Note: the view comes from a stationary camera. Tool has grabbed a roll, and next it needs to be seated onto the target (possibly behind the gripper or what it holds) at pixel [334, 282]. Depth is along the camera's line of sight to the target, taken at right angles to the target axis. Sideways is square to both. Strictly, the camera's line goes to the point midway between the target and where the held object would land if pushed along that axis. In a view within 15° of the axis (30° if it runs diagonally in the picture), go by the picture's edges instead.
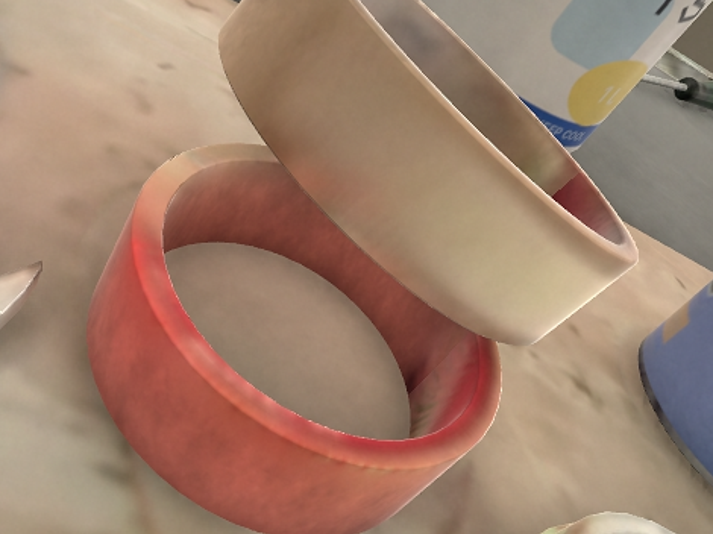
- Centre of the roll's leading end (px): (392,174)
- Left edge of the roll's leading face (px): (236,20)
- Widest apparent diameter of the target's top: 423 px
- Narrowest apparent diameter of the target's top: 256 px
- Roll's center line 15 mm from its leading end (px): (447,119)
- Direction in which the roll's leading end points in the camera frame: [-0.65, 0.63, 0.41]
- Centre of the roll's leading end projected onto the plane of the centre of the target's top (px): (350,231)
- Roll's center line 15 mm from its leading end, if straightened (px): (435,115)

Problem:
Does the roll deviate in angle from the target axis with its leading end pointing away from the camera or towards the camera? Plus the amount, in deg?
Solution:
11.8° towards

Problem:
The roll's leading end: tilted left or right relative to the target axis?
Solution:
Left

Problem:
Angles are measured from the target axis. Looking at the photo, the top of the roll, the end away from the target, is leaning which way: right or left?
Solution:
right

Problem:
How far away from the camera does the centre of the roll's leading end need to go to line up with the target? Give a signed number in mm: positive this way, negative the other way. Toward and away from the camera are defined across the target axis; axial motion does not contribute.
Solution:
-17.8

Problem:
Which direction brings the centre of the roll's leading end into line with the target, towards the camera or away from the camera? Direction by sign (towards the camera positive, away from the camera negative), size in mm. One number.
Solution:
+17.8
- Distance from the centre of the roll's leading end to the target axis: 18.2 mm
